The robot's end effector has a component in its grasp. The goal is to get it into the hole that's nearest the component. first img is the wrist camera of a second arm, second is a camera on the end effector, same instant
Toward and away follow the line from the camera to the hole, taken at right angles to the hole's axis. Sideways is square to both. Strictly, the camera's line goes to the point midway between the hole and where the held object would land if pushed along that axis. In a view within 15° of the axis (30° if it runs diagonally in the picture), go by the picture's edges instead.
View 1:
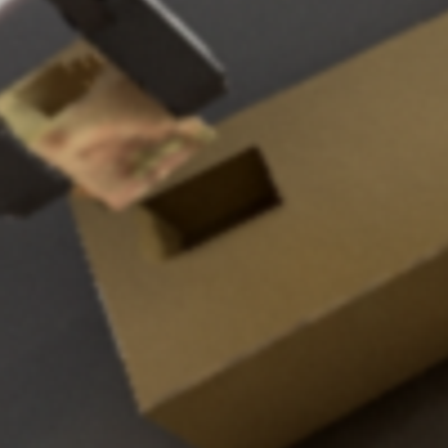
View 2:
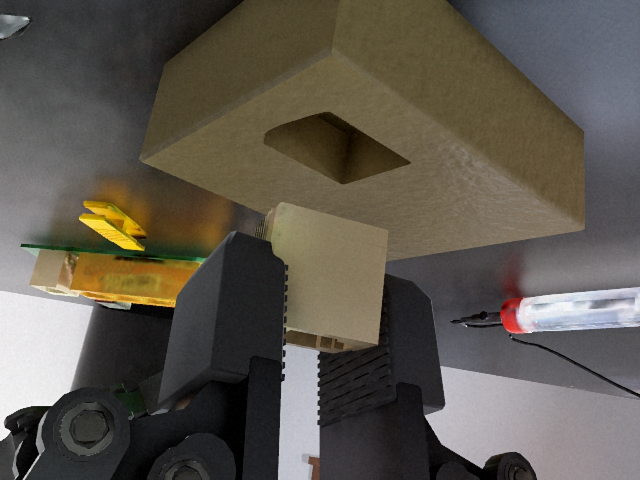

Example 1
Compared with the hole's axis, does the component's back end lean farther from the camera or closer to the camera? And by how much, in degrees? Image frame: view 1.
farther, 2°
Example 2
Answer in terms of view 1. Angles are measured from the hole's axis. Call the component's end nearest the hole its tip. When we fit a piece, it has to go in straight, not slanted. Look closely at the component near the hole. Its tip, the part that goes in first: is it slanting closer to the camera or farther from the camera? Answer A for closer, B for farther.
A
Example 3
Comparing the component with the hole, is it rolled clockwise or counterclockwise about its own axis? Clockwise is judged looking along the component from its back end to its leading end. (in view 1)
counterclockwise
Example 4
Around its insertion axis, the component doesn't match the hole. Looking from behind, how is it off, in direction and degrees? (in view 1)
Counter-clockwise by 21°
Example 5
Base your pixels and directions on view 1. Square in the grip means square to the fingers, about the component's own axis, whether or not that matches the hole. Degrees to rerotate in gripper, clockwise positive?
+9°
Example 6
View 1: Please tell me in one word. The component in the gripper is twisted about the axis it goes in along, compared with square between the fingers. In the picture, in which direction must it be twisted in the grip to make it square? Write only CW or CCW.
CW
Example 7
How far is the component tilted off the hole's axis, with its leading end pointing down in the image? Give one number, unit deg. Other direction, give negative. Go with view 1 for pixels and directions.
0
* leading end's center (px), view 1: (140, 158)
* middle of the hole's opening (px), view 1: (204, 205)
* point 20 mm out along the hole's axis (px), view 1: (105, 127)
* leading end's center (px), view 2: (317, 230)
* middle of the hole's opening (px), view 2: (333, 150)
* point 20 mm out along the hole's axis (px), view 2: (314, 278)
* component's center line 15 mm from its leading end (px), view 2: (303, 333)
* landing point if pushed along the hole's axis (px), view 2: (329, 150)
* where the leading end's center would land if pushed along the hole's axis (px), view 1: (202, 208)
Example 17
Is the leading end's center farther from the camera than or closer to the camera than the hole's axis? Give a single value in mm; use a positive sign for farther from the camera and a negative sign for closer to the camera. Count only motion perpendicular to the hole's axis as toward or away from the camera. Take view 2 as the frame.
0.1
